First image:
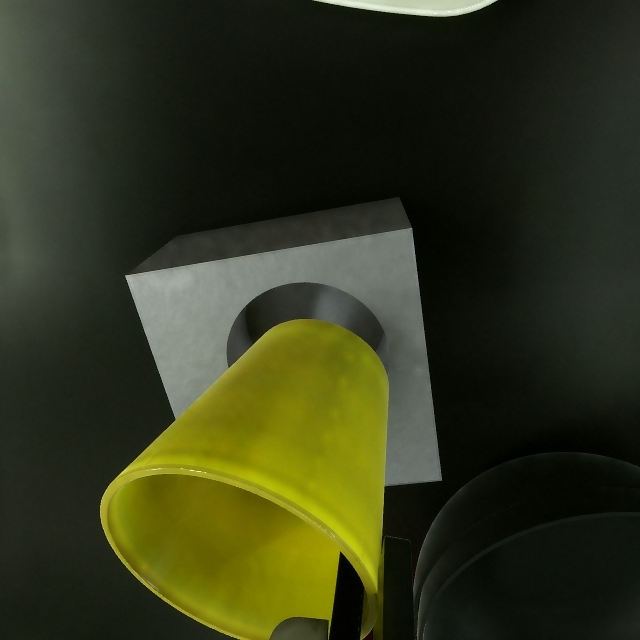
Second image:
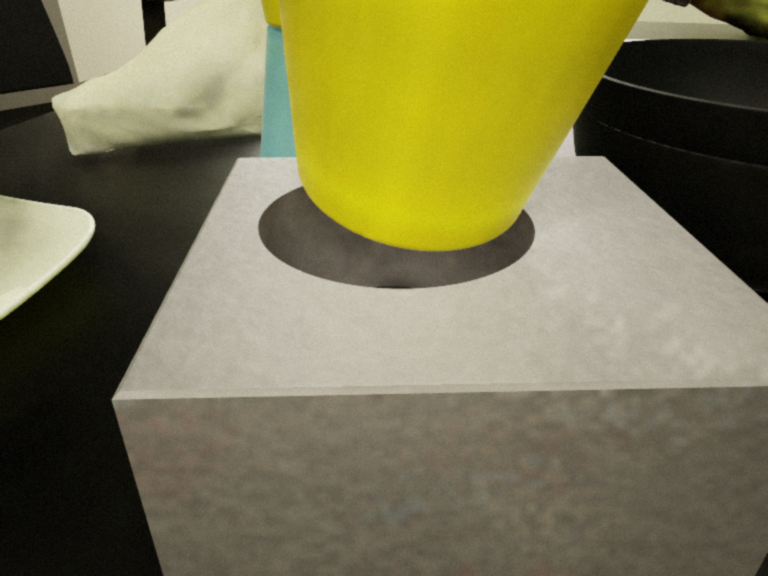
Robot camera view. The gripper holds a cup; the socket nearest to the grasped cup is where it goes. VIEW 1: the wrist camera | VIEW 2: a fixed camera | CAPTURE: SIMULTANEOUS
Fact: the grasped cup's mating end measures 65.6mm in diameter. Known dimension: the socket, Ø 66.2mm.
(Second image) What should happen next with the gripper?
Swing the cup's tail end 8.7 degrees to the left and 13.8 degrees away from the viewer, pivoting on its leading end. Move the cup 3.3 mm to the left and 5.4 mm toward the viewer. Then guide it straight in.

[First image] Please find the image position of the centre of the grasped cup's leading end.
[320, 375]

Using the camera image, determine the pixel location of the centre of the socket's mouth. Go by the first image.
[307, 359]

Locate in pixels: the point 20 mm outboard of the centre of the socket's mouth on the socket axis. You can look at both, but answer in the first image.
[302, 384]

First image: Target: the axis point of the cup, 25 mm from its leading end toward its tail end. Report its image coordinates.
[300, 419]

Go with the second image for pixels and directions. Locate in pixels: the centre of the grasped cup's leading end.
[410, 179]

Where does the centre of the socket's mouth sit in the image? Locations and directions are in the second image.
[396, 218]

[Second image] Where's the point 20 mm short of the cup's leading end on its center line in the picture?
[427, 104]

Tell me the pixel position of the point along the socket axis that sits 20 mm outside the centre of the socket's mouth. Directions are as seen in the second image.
[397, 137]

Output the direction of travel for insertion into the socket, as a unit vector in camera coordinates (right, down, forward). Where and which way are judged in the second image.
[-0.01, 0.86, 0.51]

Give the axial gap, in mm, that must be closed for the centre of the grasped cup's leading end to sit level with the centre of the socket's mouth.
8.1 mm

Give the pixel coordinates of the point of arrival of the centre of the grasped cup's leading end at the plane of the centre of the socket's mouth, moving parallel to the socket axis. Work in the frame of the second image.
[409, 210]

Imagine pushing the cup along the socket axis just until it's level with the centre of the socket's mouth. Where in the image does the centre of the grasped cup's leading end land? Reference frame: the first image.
[321, 365]
